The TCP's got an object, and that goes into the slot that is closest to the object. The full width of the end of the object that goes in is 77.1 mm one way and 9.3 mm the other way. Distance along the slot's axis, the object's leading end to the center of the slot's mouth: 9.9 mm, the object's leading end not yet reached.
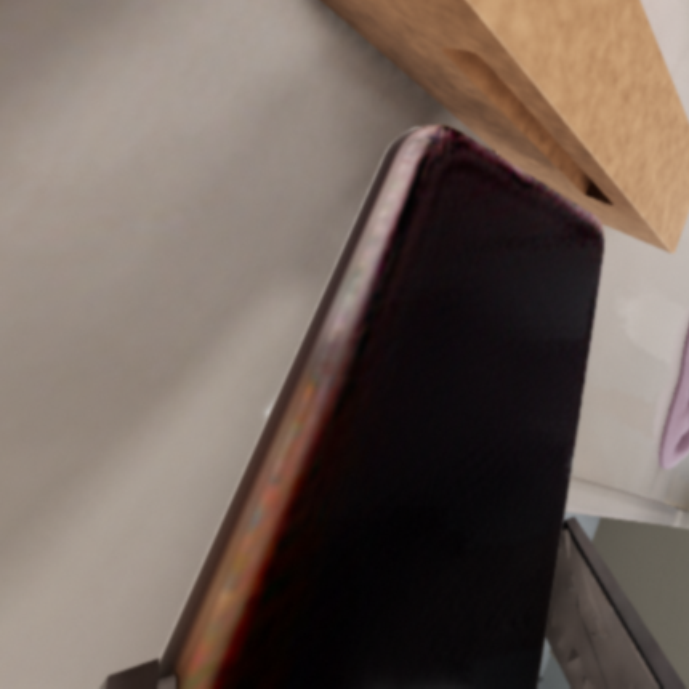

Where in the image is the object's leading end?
(528, 178)

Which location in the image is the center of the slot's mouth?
(545, 144)

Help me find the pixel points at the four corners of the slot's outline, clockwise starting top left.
(436, 45), (477, 52), (615, 207), (583, 194)

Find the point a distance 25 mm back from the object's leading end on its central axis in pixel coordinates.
(500, 285)

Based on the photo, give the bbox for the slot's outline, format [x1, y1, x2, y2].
[436, 45, 615, 207]

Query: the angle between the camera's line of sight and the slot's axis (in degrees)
75.9

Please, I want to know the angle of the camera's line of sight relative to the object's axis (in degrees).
75.5

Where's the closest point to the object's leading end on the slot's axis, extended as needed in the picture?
(527, 177)

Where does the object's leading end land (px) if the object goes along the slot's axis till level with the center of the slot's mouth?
(546, 144)

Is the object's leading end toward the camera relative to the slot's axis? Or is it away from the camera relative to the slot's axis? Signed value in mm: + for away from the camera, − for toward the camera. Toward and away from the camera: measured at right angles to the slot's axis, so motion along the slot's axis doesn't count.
0.1

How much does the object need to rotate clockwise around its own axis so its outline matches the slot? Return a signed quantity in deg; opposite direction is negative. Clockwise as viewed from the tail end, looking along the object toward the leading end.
5.8

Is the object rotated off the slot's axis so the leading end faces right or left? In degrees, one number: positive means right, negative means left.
-14.1

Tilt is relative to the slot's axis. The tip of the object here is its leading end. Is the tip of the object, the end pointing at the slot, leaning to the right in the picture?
No

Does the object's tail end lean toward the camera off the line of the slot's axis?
Yes

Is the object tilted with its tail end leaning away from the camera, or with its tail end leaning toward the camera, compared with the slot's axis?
Toward

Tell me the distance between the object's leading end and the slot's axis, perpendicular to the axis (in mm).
0.3
